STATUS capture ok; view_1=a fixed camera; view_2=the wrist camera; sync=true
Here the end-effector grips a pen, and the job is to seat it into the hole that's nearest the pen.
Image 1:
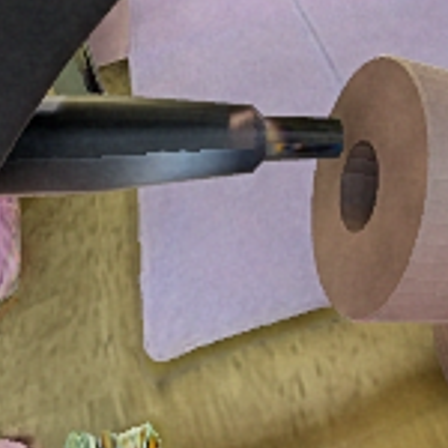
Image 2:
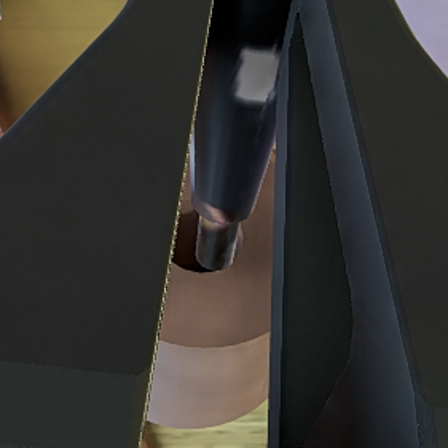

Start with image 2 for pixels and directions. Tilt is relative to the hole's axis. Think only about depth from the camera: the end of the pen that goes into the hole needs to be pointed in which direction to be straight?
Away from the camera
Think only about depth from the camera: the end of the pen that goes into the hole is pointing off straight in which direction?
Toward the camera
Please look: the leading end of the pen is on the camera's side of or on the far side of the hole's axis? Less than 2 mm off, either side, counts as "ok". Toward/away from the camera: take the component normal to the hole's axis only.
Camera's side
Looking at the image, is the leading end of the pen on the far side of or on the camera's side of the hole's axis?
Camera's side
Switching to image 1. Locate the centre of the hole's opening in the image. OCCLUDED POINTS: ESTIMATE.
(357, 186)
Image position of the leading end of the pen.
(338, 138)
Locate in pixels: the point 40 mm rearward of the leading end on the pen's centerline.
(33, 141)
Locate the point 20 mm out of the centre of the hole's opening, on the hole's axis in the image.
(217, 169)
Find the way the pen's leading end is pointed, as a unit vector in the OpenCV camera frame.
[0.96, -0.03, 0.27]
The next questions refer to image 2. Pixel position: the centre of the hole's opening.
(199, 235)
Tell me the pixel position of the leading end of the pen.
(214, 256)
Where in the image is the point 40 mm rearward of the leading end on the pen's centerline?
(246, 43)
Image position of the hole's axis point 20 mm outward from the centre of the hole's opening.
(211, 160)
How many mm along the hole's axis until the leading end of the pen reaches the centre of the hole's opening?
5 mm
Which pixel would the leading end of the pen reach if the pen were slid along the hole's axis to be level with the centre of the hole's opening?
(211, 272)
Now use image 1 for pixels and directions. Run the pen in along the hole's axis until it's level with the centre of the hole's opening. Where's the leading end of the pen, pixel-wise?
(371, 143)
